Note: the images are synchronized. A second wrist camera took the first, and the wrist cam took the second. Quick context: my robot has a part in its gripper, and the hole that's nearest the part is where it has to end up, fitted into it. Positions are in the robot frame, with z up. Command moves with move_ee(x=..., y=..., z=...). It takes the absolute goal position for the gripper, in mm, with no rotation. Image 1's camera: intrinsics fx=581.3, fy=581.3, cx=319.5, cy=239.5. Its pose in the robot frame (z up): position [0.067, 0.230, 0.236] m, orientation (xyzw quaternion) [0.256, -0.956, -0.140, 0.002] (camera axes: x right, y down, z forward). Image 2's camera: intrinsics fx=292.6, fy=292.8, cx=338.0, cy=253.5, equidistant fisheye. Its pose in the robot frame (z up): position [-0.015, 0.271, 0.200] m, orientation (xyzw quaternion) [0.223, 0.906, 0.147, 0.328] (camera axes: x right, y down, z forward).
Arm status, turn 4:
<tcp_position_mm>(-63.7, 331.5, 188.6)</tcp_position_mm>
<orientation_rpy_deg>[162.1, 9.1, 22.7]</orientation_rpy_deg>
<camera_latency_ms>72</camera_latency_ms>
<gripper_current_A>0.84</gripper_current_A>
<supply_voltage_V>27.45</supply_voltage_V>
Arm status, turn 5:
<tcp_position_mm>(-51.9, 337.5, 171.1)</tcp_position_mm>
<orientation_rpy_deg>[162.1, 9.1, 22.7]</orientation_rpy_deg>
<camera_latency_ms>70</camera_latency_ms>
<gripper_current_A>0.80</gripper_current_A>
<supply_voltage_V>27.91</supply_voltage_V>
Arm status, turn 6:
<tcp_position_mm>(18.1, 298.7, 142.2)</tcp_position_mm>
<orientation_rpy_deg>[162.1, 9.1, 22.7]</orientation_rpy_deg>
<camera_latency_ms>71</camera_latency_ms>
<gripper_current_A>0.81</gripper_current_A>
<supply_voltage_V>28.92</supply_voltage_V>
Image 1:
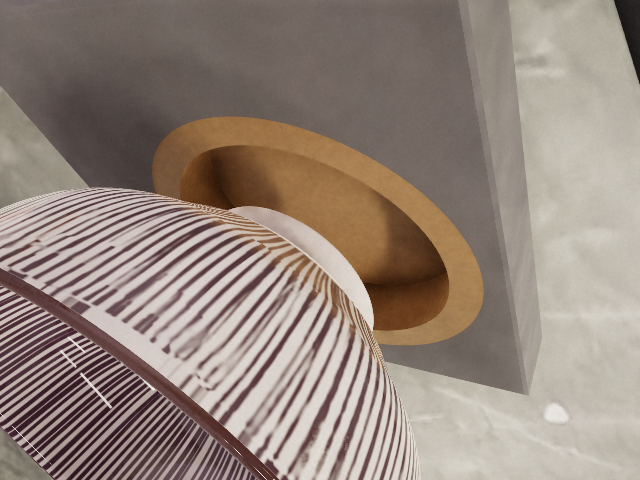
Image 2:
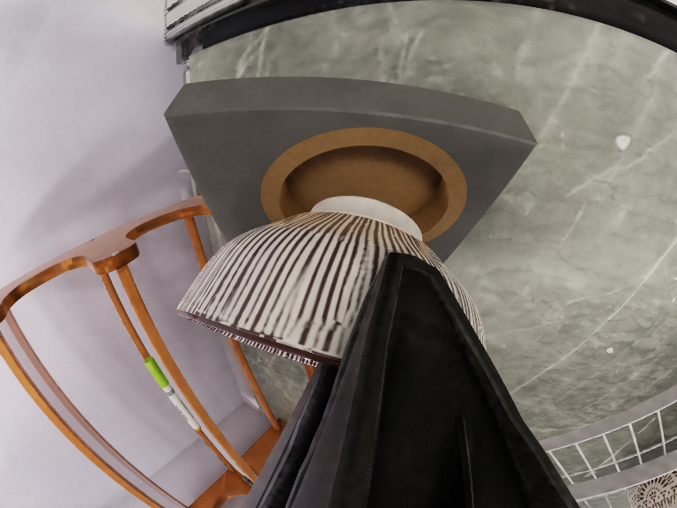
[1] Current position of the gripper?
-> (18.1, 298.7, 142.2)
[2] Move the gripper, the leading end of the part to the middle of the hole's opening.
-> move_ee(x=17.7, y=290.7, z=135.5)
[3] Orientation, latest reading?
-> [162.1, 9.1, 22.7]
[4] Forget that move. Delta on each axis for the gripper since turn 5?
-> (70.0, -38.8, -28.9)
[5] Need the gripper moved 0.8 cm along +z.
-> move_ee(x=18.1, y=298.7, z=150.2)
